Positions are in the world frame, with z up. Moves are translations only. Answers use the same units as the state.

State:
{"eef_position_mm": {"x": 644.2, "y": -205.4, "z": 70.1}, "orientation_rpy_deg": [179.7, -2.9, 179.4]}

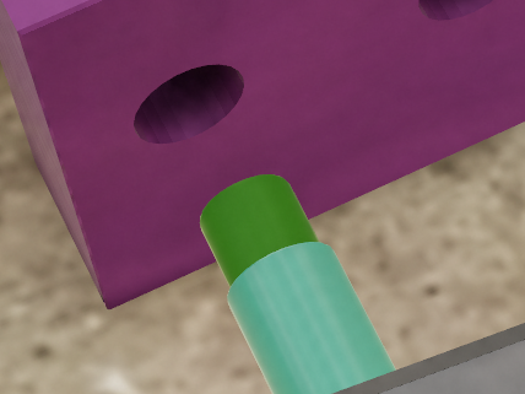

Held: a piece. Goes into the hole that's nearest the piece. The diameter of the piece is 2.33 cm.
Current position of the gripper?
{"x": 644.2, "y": -205.4, "z": 70.1}
